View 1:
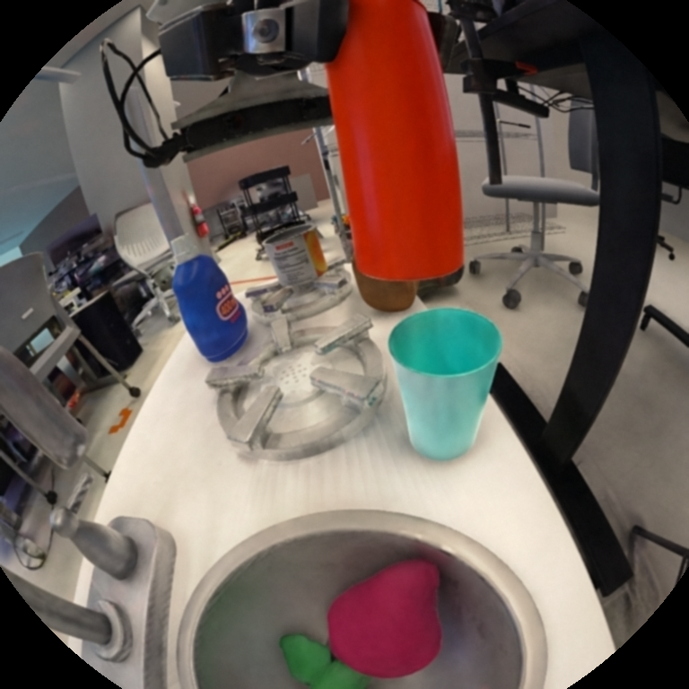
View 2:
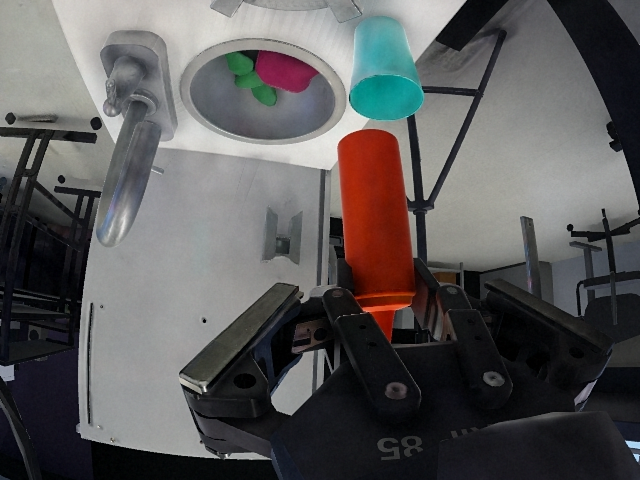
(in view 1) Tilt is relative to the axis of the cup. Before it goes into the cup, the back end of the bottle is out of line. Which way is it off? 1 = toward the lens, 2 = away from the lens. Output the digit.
2
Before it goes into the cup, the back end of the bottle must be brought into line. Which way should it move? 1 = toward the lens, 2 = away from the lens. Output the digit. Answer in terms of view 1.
1
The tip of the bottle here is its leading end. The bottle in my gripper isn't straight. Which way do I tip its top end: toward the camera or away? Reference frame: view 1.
Toward the camera.
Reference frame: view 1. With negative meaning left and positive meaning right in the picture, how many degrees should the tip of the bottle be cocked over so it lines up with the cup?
3°
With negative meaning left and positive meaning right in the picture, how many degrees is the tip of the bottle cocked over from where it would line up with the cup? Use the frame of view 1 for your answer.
-3°
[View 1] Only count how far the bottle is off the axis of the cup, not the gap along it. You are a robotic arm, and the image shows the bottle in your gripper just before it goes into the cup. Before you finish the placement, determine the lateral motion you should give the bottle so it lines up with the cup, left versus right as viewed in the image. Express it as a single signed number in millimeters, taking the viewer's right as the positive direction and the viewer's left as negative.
+11 mm
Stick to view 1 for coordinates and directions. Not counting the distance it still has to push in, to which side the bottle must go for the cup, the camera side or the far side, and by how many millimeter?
To the far side, 8 mm.
